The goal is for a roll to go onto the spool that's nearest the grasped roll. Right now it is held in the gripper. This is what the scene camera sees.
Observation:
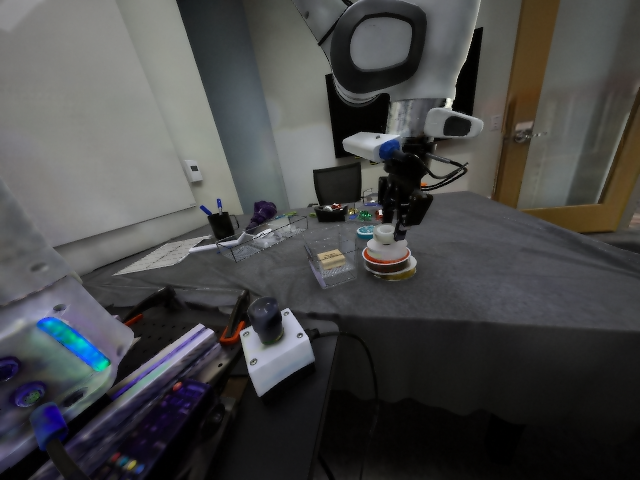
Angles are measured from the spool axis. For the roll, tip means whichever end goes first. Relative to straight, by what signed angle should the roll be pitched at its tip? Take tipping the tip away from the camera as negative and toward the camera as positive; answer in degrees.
+12°

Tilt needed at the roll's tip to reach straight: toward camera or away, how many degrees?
Toward, 12°

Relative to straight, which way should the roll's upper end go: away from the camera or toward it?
Its upper end should go away from the camera.
